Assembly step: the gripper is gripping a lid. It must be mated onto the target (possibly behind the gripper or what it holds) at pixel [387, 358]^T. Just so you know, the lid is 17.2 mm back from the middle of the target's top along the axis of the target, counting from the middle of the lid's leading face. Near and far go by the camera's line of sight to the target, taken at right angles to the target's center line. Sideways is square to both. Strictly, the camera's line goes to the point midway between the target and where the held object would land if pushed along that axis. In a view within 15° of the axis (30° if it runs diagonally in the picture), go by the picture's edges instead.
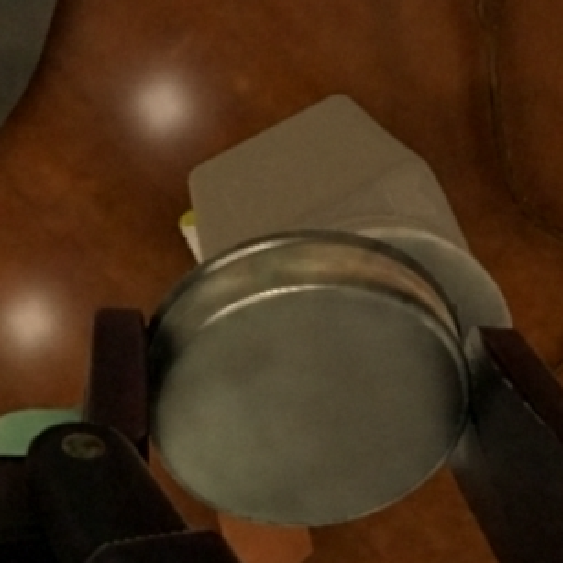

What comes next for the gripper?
Swing the lid's back end 8° to the right and 16° nearer to the camera, pivoting on its leading end. Move the lid 11.9 mm to the right and 12.5 mm further from the camera. Then guide it straight on.
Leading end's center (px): [298, 363]
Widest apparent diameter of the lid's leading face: 324 px
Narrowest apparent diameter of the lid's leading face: 250 px
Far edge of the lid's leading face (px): [360, 466]
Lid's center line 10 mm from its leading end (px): [307, 409]
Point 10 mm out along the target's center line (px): [402, 381]
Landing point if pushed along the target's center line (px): [282, 324]
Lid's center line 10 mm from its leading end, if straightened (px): [308, 389]
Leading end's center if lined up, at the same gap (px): [413, 400]
